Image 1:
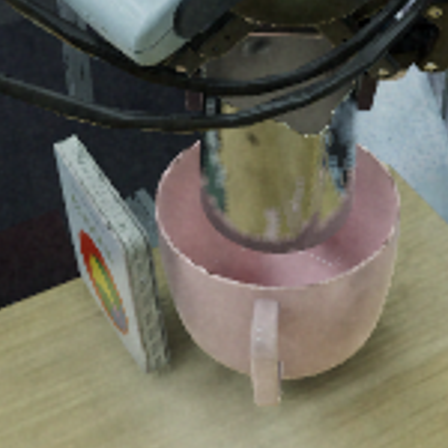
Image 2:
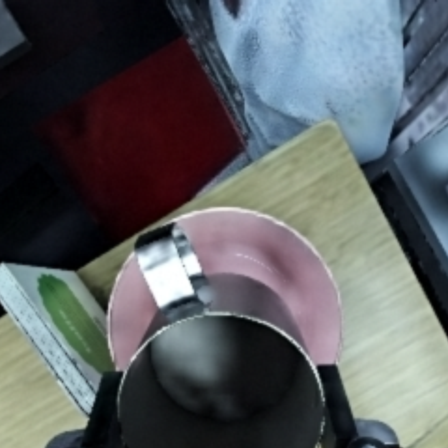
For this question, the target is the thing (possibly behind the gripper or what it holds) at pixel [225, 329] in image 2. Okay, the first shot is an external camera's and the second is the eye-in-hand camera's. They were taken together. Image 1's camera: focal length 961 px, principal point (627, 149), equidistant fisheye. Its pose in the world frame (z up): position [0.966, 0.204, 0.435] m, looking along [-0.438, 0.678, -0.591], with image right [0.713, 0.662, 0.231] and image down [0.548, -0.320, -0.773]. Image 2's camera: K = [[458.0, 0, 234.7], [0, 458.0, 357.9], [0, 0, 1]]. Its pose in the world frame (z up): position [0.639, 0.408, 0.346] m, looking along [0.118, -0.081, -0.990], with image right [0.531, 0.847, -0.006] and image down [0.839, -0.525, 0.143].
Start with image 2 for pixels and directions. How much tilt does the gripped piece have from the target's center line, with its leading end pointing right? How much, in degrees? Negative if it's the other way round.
-1
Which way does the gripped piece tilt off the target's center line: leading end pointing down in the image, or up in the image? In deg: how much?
Up, 8°
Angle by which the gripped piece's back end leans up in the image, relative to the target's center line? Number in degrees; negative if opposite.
-8
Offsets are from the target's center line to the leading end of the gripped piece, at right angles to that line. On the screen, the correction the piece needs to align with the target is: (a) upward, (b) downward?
(a) upward
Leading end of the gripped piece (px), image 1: (277, 190)
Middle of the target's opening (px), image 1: (277, 197)
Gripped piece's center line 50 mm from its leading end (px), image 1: (278, 117)
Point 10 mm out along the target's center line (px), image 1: (277, 182)
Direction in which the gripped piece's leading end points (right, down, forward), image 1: [-0.28, 0.68, 0.68]
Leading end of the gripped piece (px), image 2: (224, 350)
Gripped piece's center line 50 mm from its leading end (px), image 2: (222, 382)
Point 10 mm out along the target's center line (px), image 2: (225, 331)
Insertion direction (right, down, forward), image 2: [0.01, -0.14, 0.99]
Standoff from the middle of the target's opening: 13.1 mm
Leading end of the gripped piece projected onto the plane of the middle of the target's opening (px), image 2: (225, 347)
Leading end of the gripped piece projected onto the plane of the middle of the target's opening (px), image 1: (277, 210)
